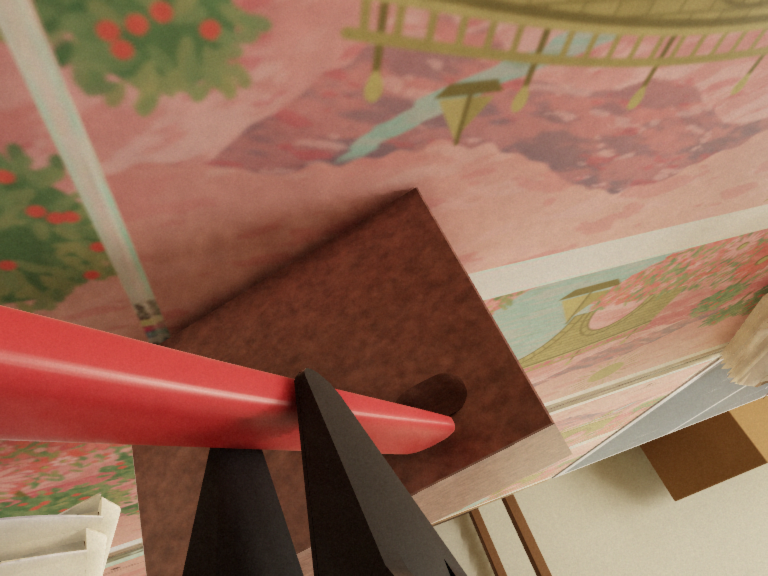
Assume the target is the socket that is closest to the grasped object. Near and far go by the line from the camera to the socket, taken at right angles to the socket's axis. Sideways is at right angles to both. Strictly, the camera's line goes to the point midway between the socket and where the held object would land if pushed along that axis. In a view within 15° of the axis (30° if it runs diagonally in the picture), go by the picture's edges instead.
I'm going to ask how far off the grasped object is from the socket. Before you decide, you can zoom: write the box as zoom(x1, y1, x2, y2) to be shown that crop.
zoom(310, 340, 540, 570)
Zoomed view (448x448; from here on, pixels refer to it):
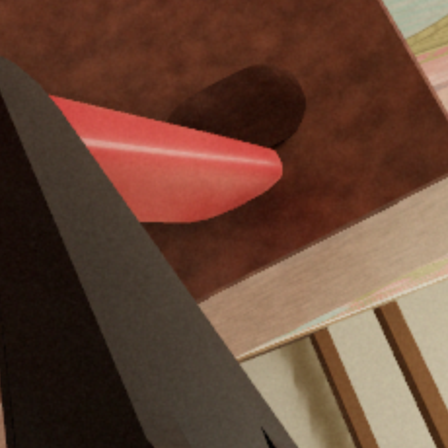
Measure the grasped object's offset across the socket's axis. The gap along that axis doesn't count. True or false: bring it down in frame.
False
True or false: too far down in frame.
True
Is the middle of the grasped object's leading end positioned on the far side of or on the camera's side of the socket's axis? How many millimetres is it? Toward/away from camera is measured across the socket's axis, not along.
camera's side, 6.9 mm
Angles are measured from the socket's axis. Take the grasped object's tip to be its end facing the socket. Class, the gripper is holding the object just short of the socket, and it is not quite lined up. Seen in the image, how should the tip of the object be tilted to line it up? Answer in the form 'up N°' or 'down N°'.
down 6°
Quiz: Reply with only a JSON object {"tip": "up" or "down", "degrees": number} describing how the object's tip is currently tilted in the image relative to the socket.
{"tip": "up", "degrees": 6}
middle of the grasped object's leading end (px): [244, 188]
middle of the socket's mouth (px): [232, 120]
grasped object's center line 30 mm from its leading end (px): [138, 173]
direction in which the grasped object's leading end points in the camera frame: [0.42, 0.30, 0.86]
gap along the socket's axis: 4.1 mm
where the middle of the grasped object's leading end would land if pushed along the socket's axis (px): [253, 192]
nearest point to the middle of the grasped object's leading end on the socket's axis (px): [223, 114]
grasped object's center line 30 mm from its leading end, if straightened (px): [153, 144]
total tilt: 6 degrees
